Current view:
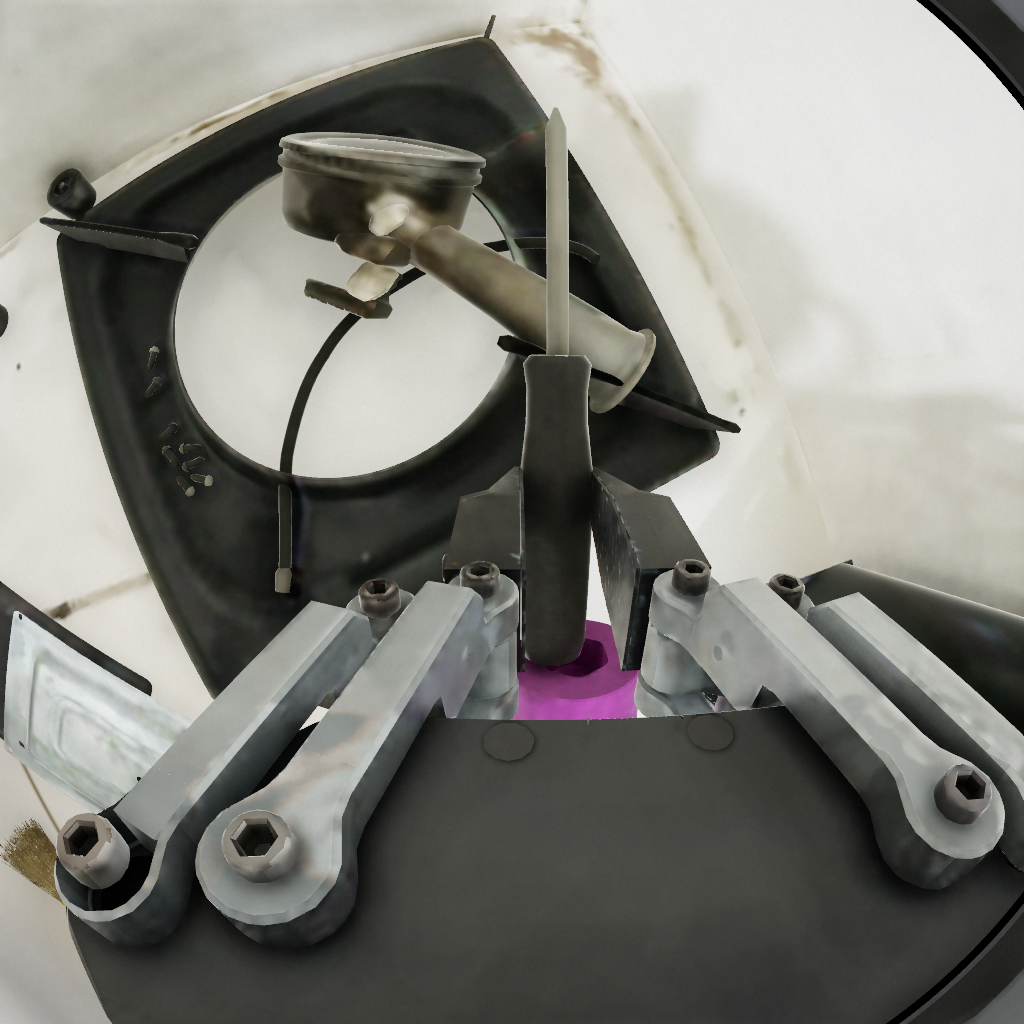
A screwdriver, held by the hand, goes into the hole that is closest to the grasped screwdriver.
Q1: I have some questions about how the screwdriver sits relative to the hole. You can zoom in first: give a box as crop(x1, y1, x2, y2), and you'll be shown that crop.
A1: crop(410, 400, 760, 750)
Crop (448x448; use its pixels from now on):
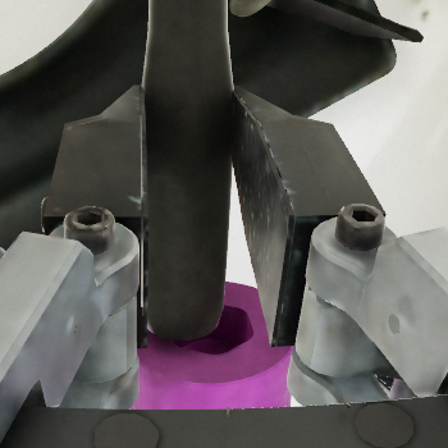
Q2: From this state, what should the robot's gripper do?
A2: Swing the screwdriver's back end 3° to the left and 4° toward the viewer, pivoting on its leading end. Move the screwdriver 6.6 mm to the right. Then push it straight in.
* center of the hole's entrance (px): [210, 327]
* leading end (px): [180, 324]
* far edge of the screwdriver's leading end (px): [180, 305]
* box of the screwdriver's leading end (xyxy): [143, 305, 217, 346]
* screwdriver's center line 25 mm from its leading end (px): [183, 221]
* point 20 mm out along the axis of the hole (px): [210, 249]
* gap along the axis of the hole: 1.2 mm
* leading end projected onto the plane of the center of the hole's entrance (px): [180, 328]
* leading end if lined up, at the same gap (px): [210, 322]
